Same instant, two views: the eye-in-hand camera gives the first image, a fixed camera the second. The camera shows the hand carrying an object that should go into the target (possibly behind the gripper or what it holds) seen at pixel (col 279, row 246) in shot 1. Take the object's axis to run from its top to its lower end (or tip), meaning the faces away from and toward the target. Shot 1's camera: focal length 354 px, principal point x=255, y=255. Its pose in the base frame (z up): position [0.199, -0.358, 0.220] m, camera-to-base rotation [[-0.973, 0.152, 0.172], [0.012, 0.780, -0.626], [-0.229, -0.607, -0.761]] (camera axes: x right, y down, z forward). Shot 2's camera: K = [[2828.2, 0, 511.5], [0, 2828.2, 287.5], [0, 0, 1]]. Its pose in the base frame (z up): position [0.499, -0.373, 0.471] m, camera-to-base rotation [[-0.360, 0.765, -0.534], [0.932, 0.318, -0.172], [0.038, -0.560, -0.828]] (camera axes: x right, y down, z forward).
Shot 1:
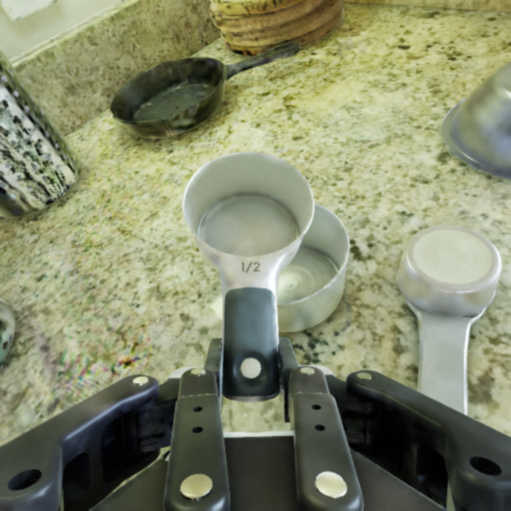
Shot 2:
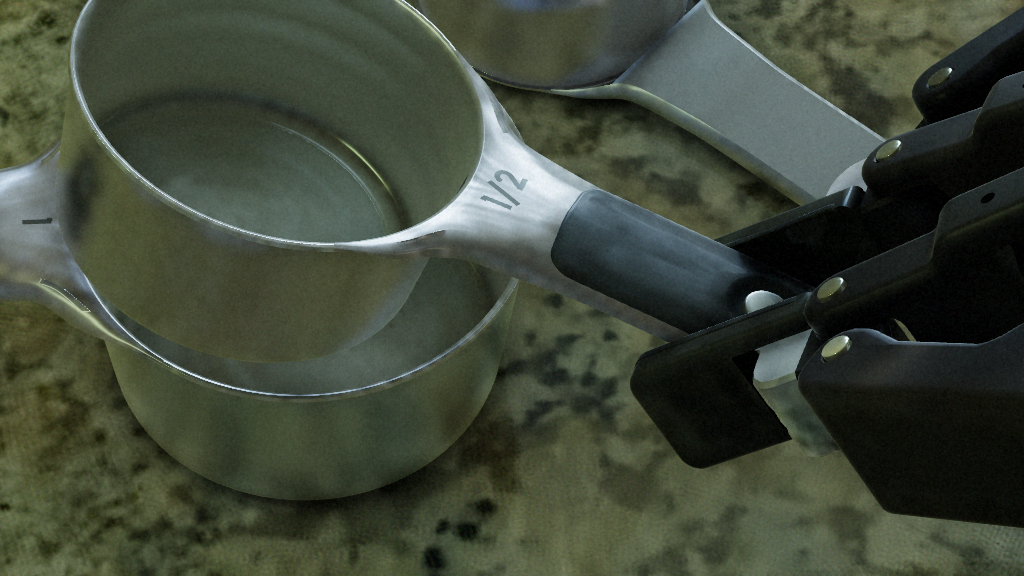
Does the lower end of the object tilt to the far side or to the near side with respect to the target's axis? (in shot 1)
Far side

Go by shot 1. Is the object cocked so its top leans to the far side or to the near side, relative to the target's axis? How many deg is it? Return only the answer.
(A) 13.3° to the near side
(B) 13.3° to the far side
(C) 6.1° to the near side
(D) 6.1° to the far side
A
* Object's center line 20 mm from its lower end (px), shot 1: x=248, y=215
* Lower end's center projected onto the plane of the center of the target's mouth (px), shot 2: x=239, y=265
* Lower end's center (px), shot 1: x=248, y=233
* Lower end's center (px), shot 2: x=237, y=227
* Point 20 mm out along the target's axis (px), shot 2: x=300, y=133
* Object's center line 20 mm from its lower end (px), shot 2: x=263, y=148
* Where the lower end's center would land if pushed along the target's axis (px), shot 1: x=252, y=245

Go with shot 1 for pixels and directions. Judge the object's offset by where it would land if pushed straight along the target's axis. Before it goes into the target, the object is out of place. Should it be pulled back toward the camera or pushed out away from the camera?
Pulled back

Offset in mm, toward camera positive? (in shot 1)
-8.3 mm
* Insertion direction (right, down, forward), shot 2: [-0.04, 0.56, 0.83]
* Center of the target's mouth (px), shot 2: x=303, y=199

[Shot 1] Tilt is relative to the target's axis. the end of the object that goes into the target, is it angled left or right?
left

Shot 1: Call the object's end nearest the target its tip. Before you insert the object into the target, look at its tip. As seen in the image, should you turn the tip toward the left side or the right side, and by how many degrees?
The right side, 11.4 degrees
